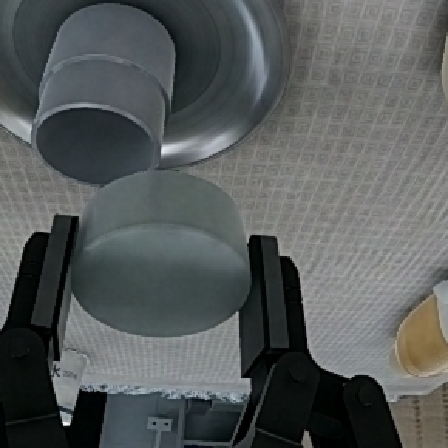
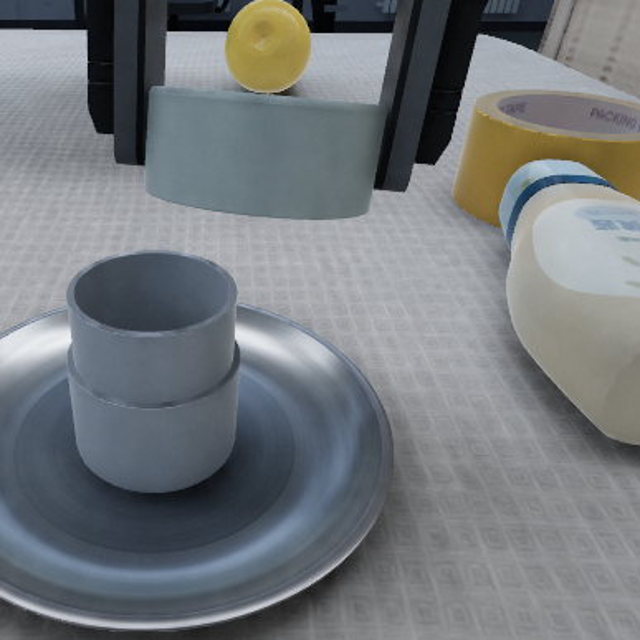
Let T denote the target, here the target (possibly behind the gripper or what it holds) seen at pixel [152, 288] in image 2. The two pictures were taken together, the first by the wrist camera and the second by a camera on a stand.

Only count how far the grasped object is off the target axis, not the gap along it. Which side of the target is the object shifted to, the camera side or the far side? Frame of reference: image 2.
The camera side, 6 mm.
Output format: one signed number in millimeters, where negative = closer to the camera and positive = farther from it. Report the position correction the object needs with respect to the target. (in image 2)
6
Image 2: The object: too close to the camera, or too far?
Too close
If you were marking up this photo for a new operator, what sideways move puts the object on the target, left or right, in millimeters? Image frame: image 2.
Left, 25 mm
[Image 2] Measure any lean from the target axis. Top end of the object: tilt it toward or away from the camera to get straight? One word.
toward
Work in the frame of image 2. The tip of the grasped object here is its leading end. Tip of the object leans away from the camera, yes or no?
No
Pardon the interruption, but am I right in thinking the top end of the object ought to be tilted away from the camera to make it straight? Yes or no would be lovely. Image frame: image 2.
No
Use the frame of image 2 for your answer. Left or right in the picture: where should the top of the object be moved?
Left
